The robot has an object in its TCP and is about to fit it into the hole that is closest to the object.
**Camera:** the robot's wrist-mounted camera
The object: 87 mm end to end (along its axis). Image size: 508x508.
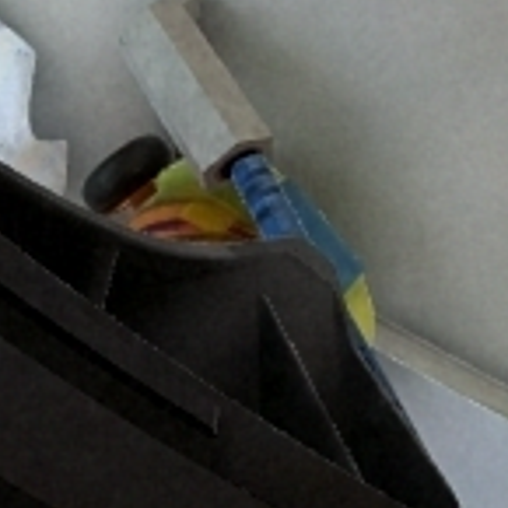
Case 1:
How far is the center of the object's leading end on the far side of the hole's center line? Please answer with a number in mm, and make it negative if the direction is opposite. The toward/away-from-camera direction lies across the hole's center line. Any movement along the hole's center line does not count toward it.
0
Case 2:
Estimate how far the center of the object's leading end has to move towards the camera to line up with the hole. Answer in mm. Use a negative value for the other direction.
0
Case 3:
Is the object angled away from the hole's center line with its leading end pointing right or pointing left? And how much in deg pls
Right, 5°
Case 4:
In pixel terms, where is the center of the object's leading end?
[247, 166]
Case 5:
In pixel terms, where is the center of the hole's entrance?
[238, 164]
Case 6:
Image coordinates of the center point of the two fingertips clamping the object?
[291, 263]
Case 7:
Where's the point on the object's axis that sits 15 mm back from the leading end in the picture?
[275, 218]
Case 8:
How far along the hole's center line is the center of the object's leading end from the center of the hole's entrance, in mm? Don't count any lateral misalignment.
2 mm
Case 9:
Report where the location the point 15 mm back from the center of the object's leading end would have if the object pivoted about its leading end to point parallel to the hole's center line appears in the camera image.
[281, 217]
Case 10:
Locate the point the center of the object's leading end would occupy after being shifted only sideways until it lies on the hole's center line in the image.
[242, 169]
